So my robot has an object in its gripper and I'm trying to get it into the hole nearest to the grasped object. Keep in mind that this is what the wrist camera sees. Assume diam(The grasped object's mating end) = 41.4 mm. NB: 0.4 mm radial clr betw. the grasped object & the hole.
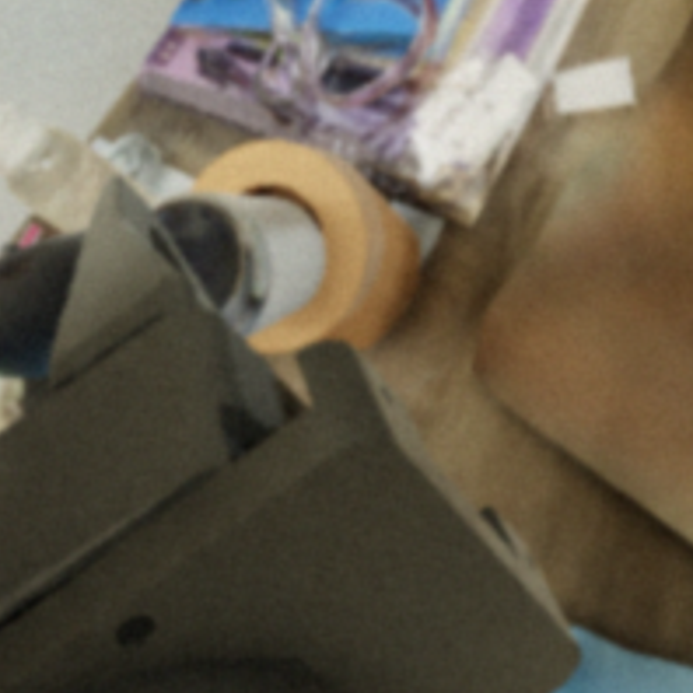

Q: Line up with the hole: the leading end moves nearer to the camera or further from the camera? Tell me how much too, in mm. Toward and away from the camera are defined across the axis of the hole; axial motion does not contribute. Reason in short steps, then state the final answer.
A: Leading end at (270,257), hole at (268,243)
Gap along the axis ≈ 2.6 mm
Pushed straight in, it lands at (272,256)
Its miss has a component of 1.2 px nearer to the camera
Scale that way ≈ 2.62 px/mm
Offset = 1.2 / 2.62 = 0.5 mm
So: 0.5 mm further

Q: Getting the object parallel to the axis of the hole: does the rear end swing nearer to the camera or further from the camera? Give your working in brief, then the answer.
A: If it were straight, the object would be seen about 17° from end-on
It's seen about 12° from end-on
Its rear end leans 17 - 12 = 5° nearer to the camera, so its leading end points further from the camera
So: Further

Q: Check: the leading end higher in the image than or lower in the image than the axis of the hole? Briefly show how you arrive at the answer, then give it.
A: Leading end at (270,257), hole at (268,243)
Gap along the axis ≈ 2.6 mm
Pushed straight in, it lands at (272,256)
Its miss has a component of 13.9 px toward the bottom of the picture
Scale that way ≈ 2.88 px/mm
Offset = 13.9 / 2.88 = 4.8 mm
So: Lower

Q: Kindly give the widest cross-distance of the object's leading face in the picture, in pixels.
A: 121

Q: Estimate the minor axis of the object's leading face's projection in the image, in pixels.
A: 109

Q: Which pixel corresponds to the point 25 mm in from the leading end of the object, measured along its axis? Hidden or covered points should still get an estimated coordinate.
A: (256,260)

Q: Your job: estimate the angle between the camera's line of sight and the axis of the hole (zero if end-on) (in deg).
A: 16
